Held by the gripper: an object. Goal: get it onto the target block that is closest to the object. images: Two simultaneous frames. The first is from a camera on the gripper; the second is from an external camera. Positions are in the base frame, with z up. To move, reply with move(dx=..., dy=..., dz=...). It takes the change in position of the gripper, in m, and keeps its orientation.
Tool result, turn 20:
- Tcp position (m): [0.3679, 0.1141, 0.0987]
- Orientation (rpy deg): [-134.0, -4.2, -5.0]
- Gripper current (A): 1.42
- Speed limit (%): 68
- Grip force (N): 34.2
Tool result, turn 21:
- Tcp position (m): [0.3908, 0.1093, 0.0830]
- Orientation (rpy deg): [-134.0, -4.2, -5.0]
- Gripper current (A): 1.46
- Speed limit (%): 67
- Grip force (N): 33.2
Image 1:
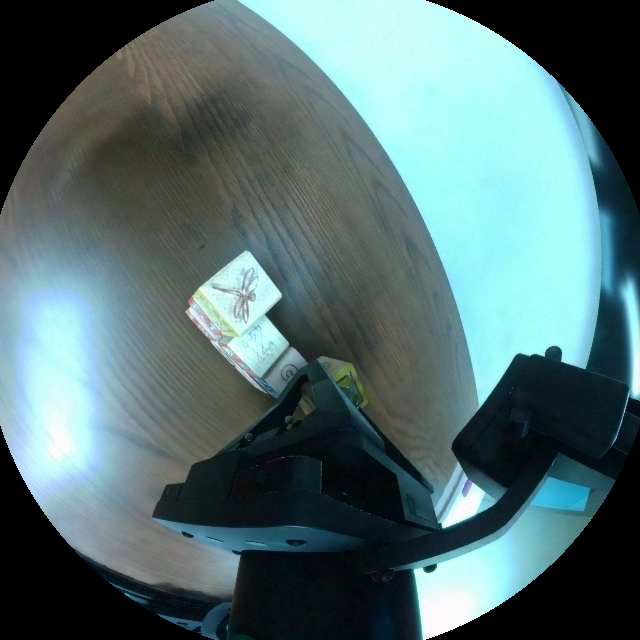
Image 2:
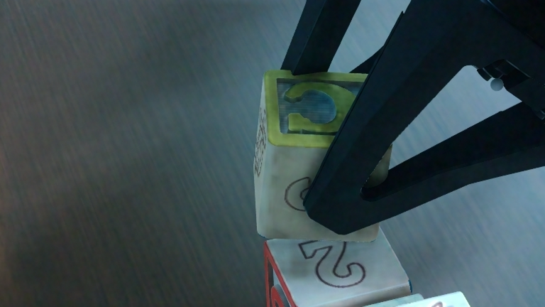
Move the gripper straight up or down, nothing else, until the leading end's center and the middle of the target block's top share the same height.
move(dx=0.0000, dy=0.0000, dz=-0.0134)
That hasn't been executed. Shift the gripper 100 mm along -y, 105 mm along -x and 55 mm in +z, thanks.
move(dx=-0.1050, dy=-0.1000, dz=0.0550)
